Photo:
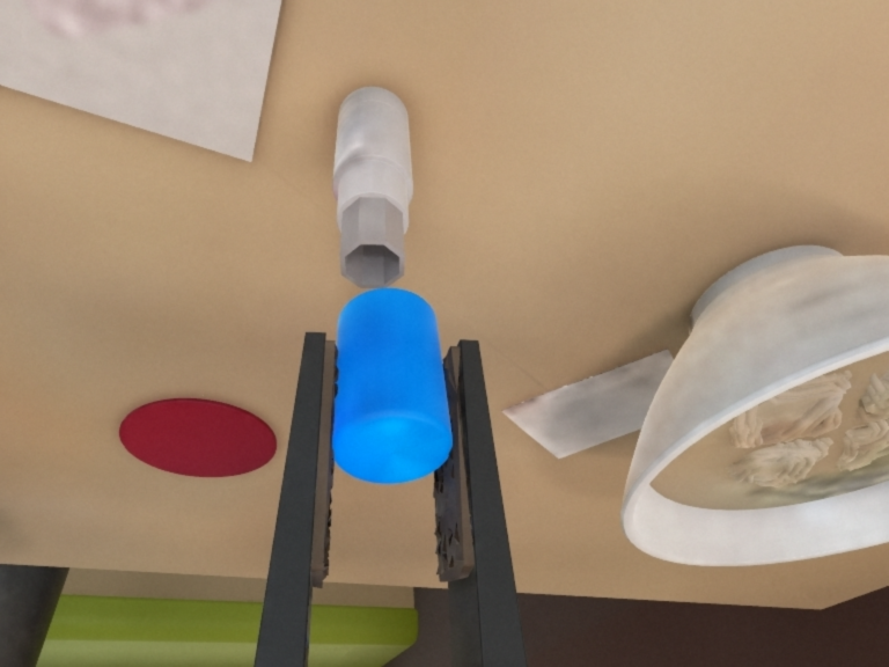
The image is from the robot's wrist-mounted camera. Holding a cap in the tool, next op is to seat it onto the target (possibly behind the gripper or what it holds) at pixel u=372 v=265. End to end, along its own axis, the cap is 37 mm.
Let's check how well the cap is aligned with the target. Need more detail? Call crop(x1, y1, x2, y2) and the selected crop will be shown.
crop(140, 70, 560, 490)
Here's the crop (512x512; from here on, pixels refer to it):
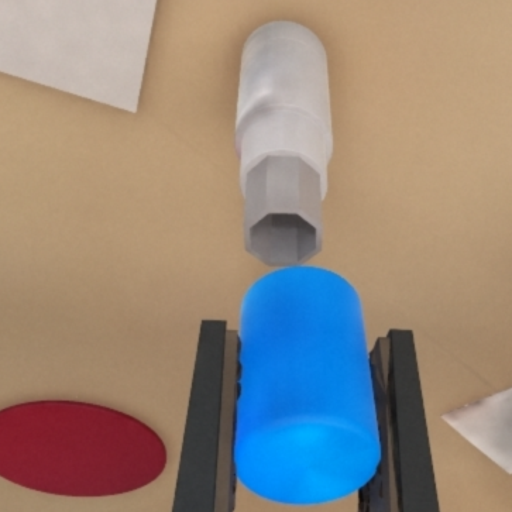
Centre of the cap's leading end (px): (301, 312)
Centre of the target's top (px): (283, 238)
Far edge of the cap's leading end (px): (301, 354)
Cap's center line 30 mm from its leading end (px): (306, 431)
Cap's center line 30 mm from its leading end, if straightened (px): (304, 442)
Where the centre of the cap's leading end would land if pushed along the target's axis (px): (300, 227)
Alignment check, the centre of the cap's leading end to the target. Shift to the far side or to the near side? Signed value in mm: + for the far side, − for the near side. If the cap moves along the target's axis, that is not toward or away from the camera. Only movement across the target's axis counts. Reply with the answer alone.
3.5
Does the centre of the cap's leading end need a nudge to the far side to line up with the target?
Yes
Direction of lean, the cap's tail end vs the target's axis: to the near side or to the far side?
Near side
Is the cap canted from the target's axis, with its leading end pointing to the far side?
Yes
